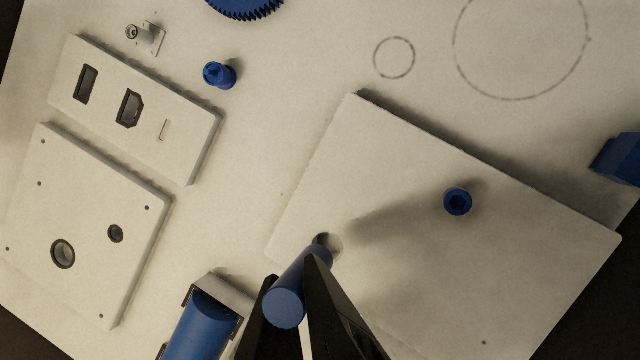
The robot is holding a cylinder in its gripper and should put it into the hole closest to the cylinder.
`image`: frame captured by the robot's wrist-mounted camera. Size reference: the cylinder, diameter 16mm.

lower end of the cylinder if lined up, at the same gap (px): (313, 264)
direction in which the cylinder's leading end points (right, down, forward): [0.24, -0.13, 0.96]
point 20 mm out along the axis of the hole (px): (317, 258)
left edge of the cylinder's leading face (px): (301, 258)
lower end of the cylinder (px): (317, 259)
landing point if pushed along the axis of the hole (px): (329, 242)
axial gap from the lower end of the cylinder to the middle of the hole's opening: 28.6 mm
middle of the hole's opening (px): (325, 246)
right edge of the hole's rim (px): (340, 247)

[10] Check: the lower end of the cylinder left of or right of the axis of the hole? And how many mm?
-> right, 1.9 mm

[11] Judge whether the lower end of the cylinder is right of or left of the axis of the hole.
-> right

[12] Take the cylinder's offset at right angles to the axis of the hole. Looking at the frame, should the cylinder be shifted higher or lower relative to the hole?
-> Lower
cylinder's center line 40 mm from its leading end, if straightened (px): (291, 295)
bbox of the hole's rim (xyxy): [311, 232, 340, 261]

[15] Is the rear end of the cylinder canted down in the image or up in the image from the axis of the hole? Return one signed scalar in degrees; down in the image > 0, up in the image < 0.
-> 1
